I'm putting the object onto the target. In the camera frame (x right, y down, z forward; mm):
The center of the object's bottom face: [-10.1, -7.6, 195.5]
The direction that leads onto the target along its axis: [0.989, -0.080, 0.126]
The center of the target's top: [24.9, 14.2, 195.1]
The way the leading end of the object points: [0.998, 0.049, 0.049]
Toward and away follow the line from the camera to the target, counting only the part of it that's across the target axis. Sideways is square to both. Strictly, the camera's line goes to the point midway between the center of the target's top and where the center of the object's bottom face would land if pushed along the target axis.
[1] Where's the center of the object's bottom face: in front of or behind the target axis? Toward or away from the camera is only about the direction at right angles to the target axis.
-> Behind
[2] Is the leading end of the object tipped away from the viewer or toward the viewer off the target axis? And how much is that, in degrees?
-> Toward, 4°
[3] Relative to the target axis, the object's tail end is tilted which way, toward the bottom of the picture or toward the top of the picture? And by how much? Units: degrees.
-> Up, 8°
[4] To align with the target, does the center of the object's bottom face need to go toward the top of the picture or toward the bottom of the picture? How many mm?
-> Down, 24.6 mm
